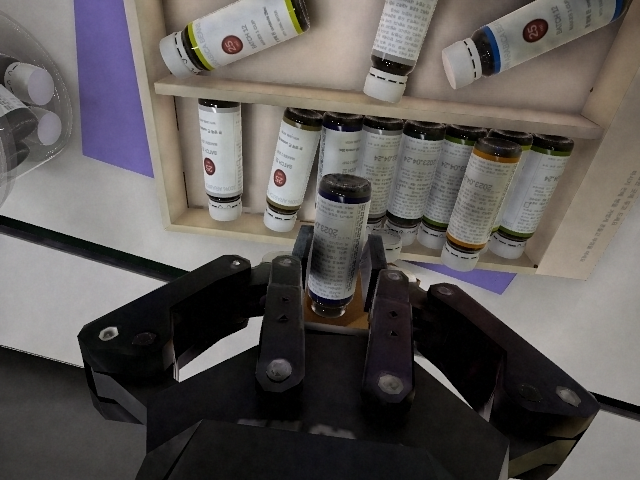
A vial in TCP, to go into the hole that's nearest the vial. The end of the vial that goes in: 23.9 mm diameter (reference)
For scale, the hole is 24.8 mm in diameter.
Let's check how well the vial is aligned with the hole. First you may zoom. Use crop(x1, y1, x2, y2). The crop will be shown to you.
crop(180, 150, 510, 480)
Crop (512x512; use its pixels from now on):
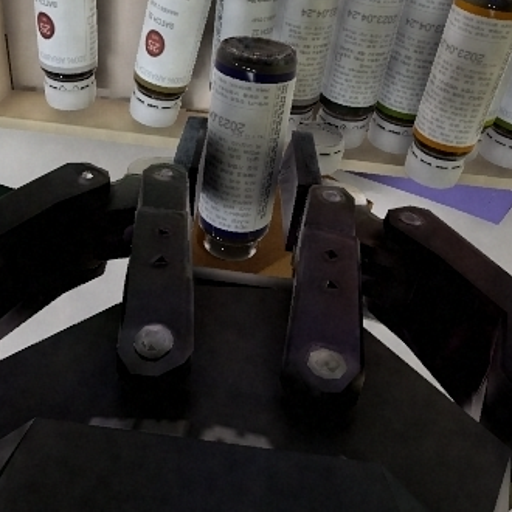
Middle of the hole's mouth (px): (228, 237)
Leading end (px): (230, 243)
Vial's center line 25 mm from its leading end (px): (239, 181)
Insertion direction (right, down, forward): [-0.09, 0.84, 0.53]
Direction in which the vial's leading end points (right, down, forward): [-0.10, 0.89, 0.45]
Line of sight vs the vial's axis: 53°
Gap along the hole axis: 11.5 mm
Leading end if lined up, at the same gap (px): (231, 213)
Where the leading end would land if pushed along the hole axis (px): (227, 267)

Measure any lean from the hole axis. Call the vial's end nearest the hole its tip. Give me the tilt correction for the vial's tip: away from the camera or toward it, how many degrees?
Away from the camera, 5°

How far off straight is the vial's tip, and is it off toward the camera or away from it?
5°, toward the camera

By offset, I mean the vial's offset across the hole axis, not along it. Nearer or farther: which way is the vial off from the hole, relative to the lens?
Nearer

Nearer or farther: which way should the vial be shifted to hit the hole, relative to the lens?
Farther
